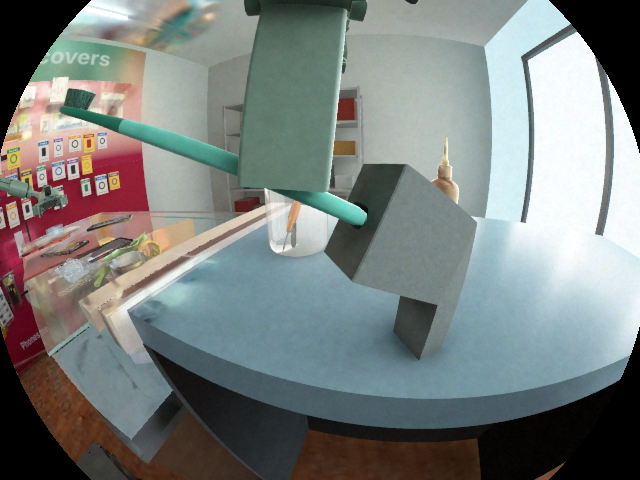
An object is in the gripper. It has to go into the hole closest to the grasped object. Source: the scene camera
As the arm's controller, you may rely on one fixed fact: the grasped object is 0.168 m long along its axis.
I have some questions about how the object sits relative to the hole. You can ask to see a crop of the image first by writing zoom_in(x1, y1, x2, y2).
zoom_in(250, 180, 400, 330)
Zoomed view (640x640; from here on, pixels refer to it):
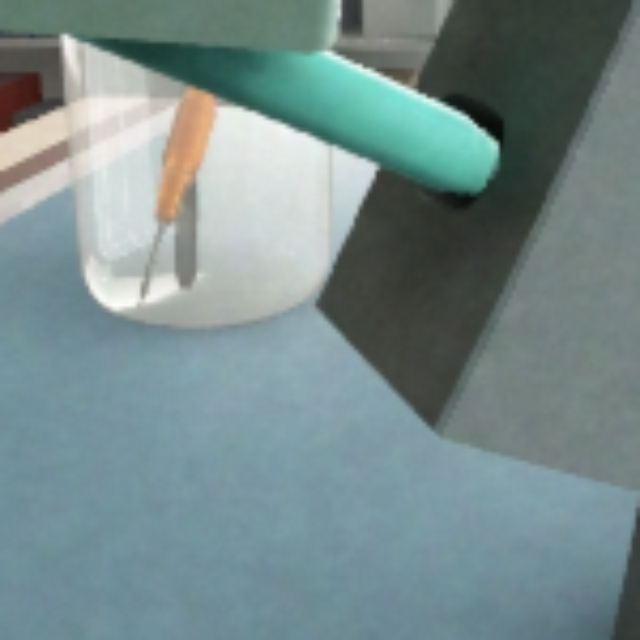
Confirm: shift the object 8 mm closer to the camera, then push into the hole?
No. That move goes the wrong way. Tilt the object's rear end 16 degrees closer to the camera, pivoting on its leading end. Shift the object 8 mm farther from the camera. Then push it straight in.
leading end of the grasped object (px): (490, 170)
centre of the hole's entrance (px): (452, 150)
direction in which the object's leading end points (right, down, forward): [0.91, 0.38, 0.14]
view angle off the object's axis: 74 degrees
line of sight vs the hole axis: 60 degrees
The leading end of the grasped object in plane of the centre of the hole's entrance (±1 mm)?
yes
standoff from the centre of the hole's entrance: 1 mm
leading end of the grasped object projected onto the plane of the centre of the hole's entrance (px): (499, 174)
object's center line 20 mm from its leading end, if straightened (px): (260, 65)
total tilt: 16 degrees
